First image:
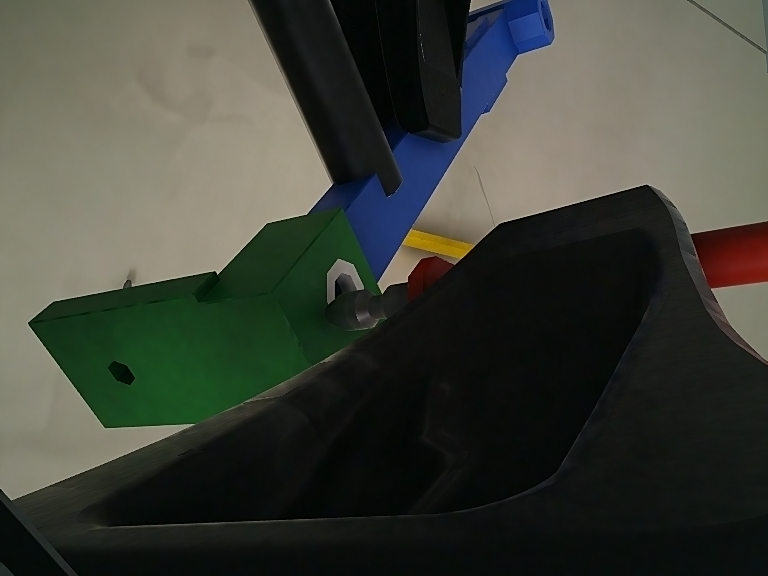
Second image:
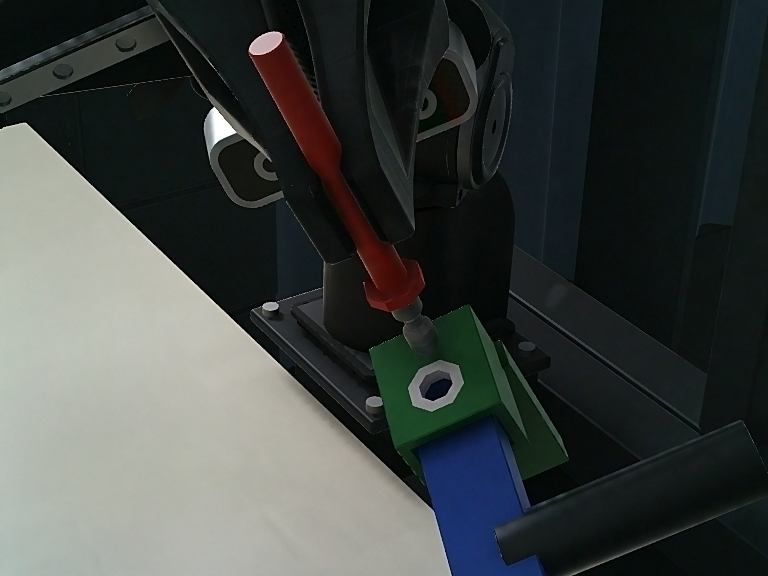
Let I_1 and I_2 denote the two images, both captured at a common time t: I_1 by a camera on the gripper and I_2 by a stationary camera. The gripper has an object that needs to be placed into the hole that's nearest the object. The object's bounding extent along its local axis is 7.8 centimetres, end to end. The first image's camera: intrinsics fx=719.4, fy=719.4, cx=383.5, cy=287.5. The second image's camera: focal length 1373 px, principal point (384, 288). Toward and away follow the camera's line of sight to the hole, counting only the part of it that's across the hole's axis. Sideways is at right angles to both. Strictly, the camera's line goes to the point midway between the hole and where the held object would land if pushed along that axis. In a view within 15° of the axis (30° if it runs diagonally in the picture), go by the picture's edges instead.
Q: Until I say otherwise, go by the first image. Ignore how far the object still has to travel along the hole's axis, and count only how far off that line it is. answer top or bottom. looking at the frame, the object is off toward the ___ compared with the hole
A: bottom

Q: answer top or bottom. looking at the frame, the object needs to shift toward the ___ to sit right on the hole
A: top

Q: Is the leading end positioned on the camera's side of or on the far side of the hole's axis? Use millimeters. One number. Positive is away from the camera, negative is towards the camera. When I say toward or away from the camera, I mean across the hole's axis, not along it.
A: -7

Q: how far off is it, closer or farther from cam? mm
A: closer, 7 mm

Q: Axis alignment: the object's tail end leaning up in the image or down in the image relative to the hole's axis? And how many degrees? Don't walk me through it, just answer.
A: up, 0.7°

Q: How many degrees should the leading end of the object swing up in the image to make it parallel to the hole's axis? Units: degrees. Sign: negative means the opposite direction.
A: 0.7

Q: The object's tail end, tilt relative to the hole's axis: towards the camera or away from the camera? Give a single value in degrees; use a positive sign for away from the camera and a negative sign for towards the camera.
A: -6.3

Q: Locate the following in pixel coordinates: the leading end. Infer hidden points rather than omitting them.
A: (330, 314)

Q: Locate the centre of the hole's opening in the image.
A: (345, 293)

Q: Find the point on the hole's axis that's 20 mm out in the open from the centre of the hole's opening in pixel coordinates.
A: (455, 277)

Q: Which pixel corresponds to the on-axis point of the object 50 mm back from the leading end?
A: (656, 267)

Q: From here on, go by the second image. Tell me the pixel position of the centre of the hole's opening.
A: (435, 385)

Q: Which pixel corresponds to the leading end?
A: (430, 351)

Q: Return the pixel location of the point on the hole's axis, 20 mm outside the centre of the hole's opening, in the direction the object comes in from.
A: (394, 328)

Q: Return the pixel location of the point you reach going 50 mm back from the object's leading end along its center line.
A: (332, 169)

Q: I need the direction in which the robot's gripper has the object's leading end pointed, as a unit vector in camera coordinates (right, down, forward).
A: [0.36, 0.66, 0.66]

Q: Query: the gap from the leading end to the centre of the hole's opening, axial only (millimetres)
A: 1 mm

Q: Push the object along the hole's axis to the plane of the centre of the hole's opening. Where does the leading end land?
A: (432, 354)

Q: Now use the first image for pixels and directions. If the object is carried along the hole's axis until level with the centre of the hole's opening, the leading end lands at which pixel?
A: (324, 314)

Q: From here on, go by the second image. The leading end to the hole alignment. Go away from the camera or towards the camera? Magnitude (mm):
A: towards, 7 mm

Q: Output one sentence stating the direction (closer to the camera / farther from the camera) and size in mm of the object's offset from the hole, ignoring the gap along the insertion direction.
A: The object is 7 mm farther from the camera.

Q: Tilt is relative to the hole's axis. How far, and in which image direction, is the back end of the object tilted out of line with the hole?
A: 5.0° to the right

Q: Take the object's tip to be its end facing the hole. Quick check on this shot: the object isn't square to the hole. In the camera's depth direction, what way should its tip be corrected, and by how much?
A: Away from the camera, 3.9°

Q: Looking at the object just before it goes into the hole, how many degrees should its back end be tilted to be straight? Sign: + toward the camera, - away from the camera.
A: +3.9°
